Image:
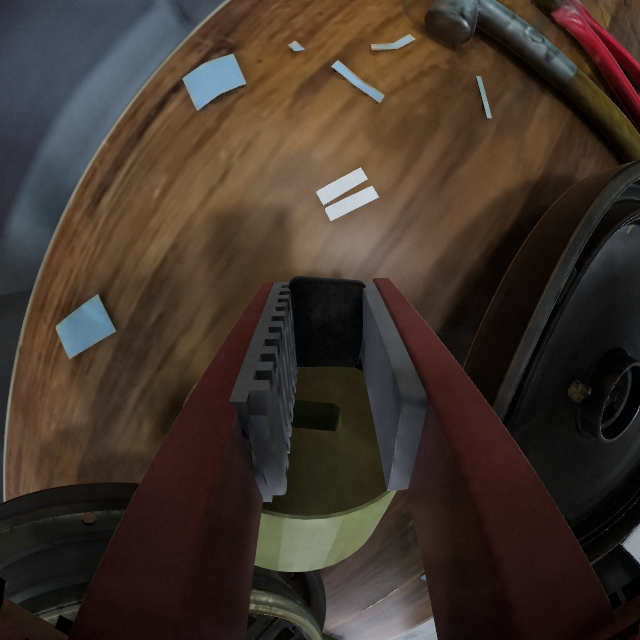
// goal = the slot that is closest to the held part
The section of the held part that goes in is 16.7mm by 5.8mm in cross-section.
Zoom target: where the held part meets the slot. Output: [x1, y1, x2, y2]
[210, 230, 470, 490]
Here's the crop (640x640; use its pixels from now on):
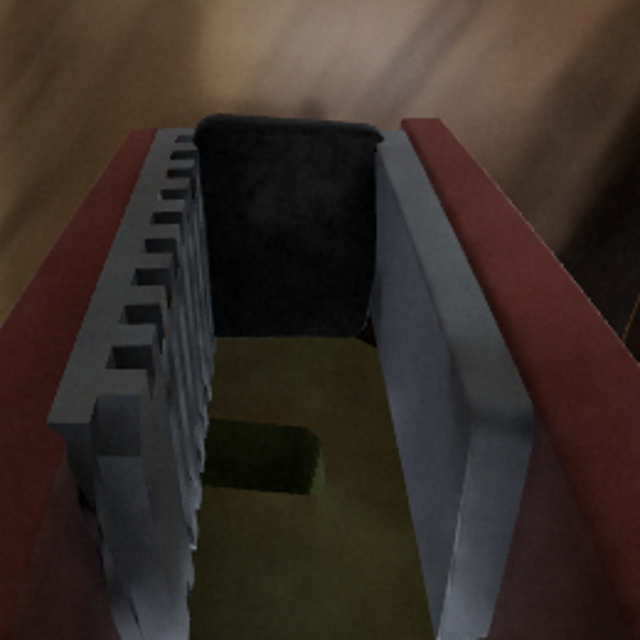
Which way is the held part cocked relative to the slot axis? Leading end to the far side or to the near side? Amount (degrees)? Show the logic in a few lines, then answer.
If it were straight, the held part would be seen about 57° from end-on
It's seen about 57° from end-on
Its back end leans 57 - 57 = 0°
=> 0°
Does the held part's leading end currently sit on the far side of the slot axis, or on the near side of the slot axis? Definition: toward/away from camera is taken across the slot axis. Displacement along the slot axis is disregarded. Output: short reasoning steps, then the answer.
Leading end at (283, 333), slot at (221, 451)
Gap along the axis ≈ 13.8 mm
Pushed straight in, it lands at (264, 439)
Its miss has a component of 19.0 px to the far side
Scale that way ≈ 6.23 px/mm
Offset = 19.0 / 6.23 = 3.0 mm
=> Far side
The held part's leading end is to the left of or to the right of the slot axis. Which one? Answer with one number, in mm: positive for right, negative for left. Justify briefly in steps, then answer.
Leading end at (283, 333), slot at (221, 451)
Gap along the axis ≈ 13.8 mm
Pushed straight in, it lands at (264, 439)
Its miss has a component of 40.1 px right
Scale that way ≈ 9.53 px/mm
Offset = 40.1 / 9.53 = 4.2 mm
=> 4.2
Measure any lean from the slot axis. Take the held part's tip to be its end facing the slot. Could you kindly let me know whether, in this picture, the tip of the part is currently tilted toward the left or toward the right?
The tip is tilted toward the right.
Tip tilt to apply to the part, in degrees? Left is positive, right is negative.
+6°
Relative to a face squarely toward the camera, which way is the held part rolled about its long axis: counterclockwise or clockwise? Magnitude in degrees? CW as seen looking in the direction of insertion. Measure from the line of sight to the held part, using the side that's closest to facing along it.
3° counterclockwise
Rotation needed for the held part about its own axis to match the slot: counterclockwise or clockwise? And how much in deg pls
1° counterclockwise
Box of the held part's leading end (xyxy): [201, 318, 362, 348]
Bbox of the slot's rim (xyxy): [117, 410, 324, 494]
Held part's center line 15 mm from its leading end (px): (291, 191)
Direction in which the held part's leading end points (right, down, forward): [-0.04, 0.90, 0.43]
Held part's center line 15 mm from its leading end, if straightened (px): (308, 192)
